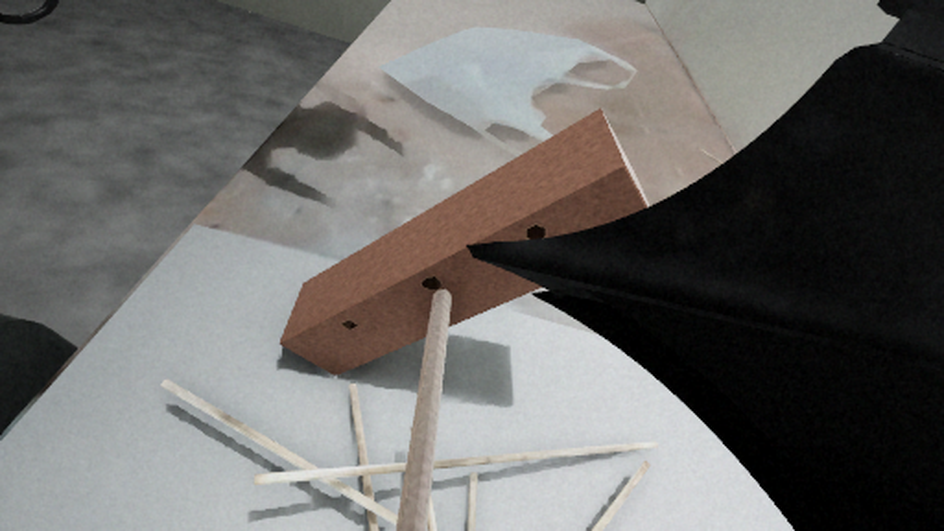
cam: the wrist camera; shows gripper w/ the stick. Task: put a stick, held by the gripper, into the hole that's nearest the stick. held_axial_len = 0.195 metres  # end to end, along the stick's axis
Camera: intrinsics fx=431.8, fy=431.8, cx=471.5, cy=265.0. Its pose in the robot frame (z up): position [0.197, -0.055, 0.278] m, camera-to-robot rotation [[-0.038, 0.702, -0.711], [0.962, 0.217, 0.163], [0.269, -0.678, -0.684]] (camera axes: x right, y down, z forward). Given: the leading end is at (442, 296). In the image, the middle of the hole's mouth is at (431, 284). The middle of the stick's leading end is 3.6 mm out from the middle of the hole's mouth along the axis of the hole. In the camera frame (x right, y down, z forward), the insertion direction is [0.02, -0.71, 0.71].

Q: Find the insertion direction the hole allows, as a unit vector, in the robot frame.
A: [-1.00, -0.02, 0.00]

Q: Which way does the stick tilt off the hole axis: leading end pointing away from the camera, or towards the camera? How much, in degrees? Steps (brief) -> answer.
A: Leading end at (442, 296)
50 mm back along its center line: (427, 410)
If it were straight, that would be at (431, 423)
The difference has a component of 10.9 px towards the camera
At about 1.56 px/mm, that's 10.9 / 1.56 = 7.0 mm
Its rear end leans asin(7.0 / 50) = 8° that way, so its leading end points away from the camera
So: away, 8°

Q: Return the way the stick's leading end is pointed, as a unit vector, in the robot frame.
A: [-0.99, 0.03, -0.13]

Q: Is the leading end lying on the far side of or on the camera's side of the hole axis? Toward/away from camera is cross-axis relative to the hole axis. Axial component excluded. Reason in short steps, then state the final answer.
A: Leading end at (442, 296), hole at (431, 284)
Gap along the axis ≈ 3.6 mm
Pushed straight in, it lands at (443, 289)
Its miss has a component of 3.8 px away from the camera
Scale that way ≈ 1.74 px/mm
Offset = 3.8 / 1.74 = 2.2 mm
So: far side

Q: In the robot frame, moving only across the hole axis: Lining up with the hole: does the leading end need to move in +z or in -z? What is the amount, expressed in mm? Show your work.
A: Move right ≈ -4.5 mm, along [-0.02, 0.99, 0.15]
Move away from the camera ≈ -2.2 mm, along [0.00, 0.15, -0.99]
z: -4.5 × 0.15 + -2.2 × -0.99 = 1.5 mm
So: +z, 1.5 mm

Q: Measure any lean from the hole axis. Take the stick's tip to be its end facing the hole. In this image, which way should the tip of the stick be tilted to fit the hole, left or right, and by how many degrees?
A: Left, 2 degrees

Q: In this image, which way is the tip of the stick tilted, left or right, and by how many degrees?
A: Right, 2 degrees
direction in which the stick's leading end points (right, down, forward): [0.03, -0.60, 0.80]
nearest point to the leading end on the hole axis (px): (431, 291)
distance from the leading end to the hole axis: 5.0 mm
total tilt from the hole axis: 8°
